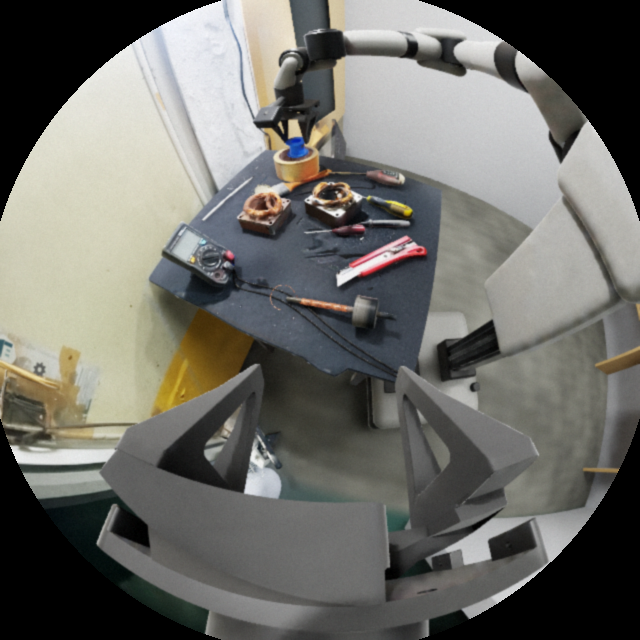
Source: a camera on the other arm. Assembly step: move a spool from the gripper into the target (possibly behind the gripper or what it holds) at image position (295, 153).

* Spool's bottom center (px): (297, 152)
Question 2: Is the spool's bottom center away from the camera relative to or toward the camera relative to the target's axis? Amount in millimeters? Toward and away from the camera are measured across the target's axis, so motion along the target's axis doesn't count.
Unclear from this view: somewhere between 18 mm toward and 6 mm away. I'd look again from closer, or from another side.
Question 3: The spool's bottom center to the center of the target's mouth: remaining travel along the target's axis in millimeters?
Unclear from this far: probably 0 to 47 mm. A closer look would settle it.
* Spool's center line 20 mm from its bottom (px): (296, 145)
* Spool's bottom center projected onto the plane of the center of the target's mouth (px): (297, 153)
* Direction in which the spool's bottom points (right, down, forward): [0.06, 0.36, 0.93]
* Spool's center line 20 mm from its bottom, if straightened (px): (297, 145)
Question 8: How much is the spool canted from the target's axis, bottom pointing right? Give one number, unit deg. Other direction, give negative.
1
